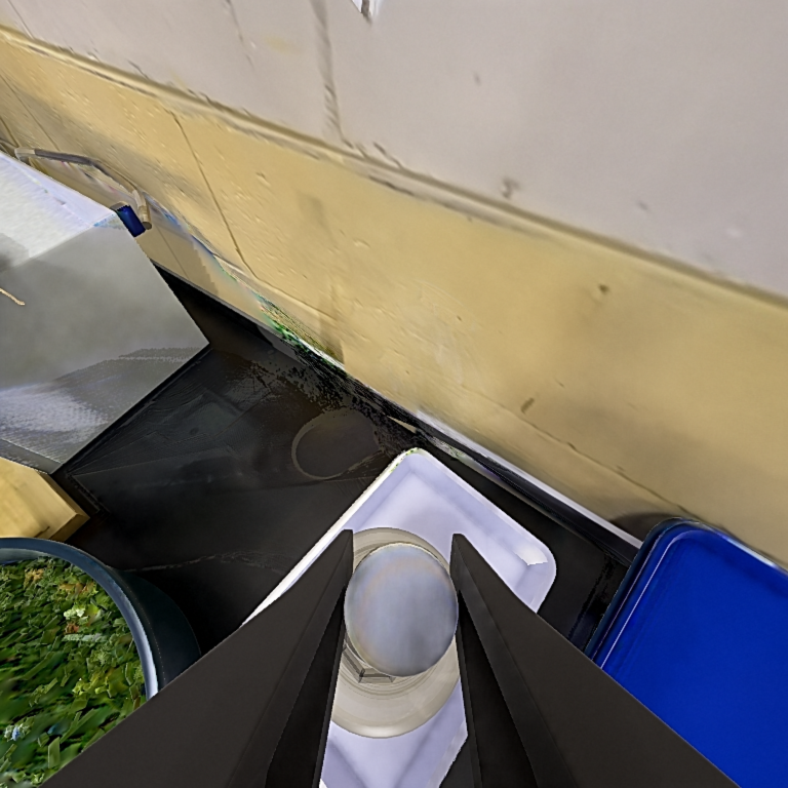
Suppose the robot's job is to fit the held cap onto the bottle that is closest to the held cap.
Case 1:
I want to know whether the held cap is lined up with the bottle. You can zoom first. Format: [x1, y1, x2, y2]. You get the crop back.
[220, 498, 510, 788]
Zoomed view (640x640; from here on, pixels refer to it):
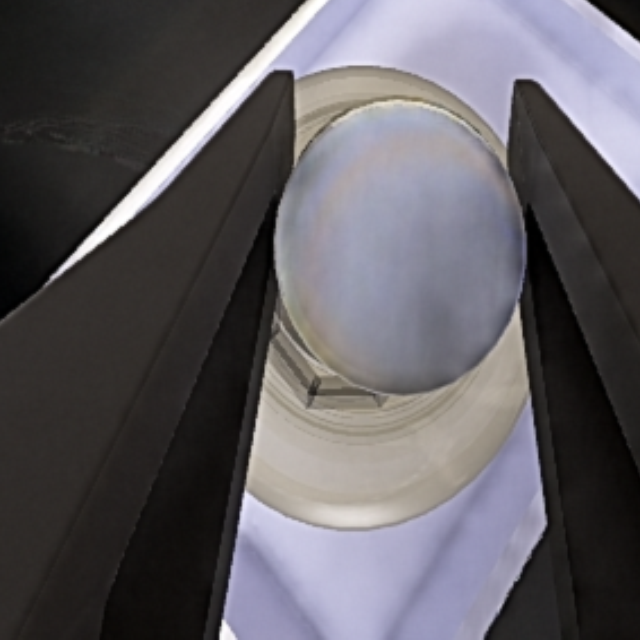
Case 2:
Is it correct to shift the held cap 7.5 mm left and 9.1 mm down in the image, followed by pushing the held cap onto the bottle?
No. Tilt the held cap's back end 4.1° up in the image, pivoting on its leading end. Then make that move, and push it straight on.
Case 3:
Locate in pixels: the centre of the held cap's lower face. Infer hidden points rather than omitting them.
(398,224)
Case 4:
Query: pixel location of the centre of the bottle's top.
(344,299)
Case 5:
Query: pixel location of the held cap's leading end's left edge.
(280,224)
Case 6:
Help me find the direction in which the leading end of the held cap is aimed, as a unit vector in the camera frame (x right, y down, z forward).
[0.01, 0.45, 0.89]
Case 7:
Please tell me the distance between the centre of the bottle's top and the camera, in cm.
12.9 cm
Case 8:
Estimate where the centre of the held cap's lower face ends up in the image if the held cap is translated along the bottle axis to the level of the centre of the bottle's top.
(397,224)
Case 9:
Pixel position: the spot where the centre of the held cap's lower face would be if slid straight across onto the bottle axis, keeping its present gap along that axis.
(342,305)
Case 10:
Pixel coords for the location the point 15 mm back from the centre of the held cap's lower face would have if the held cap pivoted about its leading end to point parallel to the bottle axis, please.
(402,225)
